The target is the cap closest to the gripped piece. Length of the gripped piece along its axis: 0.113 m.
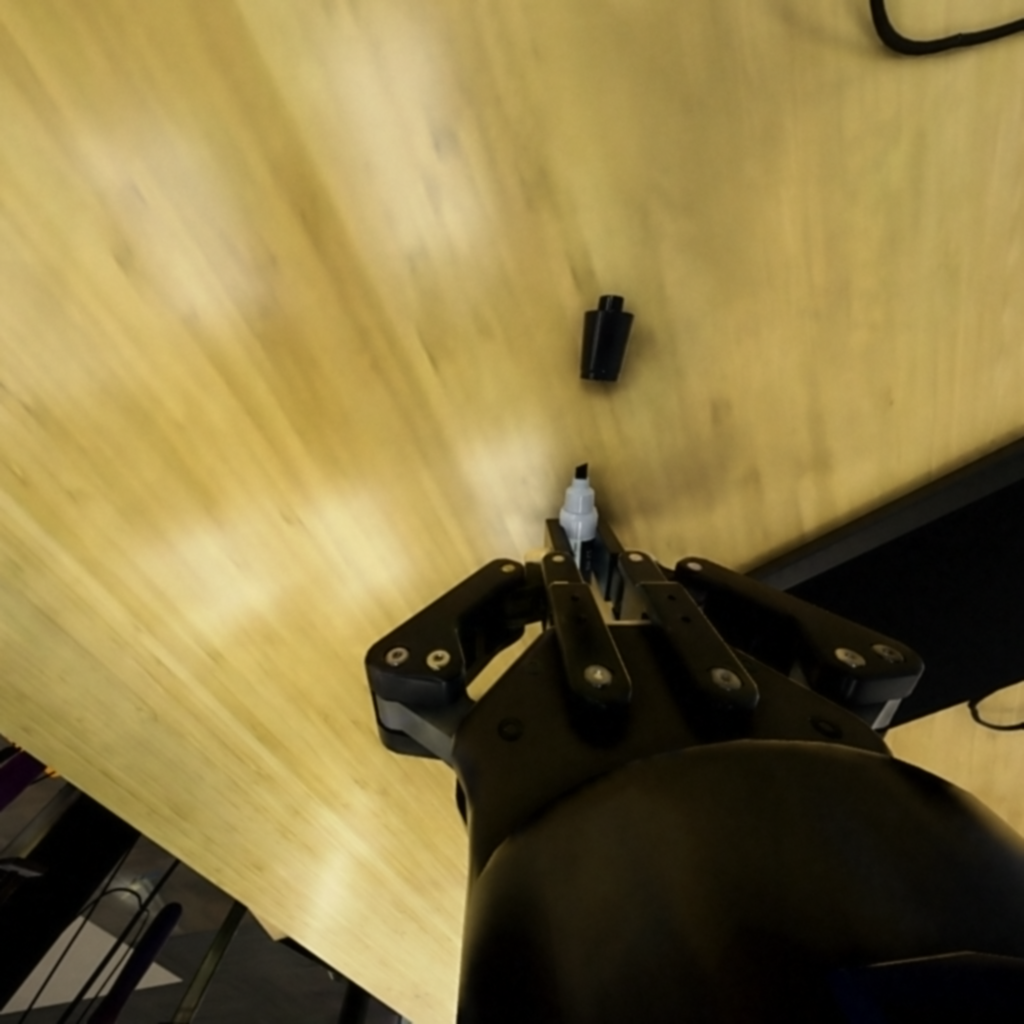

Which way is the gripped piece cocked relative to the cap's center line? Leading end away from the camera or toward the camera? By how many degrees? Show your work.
Leading end at (584, 462)
30 mm back along its center line: (579, 527)
If it were straight, that would be at (573, 527)
The difference has a component of 0.6 px away from the camera
At about 0.9 px/mm, that's 0.6 / 0.9 = 0.7 mm
Its tail end leans asin(0.7 / 30) = 1° that way, so its leading end points toward the camera
Answer: toward, 1°
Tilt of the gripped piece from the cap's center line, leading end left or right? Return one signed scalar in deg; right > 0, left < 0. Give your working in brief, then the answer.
Leading end at (584, 462)
30 mm back along its center line: (579, 527)
If it were straight, that would be at (573, 527)
The difference has a component of 5.9 px right
At about 2.24 px/mm, that's 5.9 / 2.24 = 2.6 mm
Its tail end leans asin(2.6 / 30) = 5° that way, so its leading end points left
Answer: -5
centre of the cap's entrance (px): (598, 380)
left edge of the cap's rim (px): (581, 378)
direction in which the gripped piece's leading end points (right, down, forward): [-0.01, -0.92, -0.39]
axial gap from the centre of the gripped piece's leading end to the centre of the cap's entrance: 32.6 mm
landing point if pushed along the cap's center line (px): (597, 380)
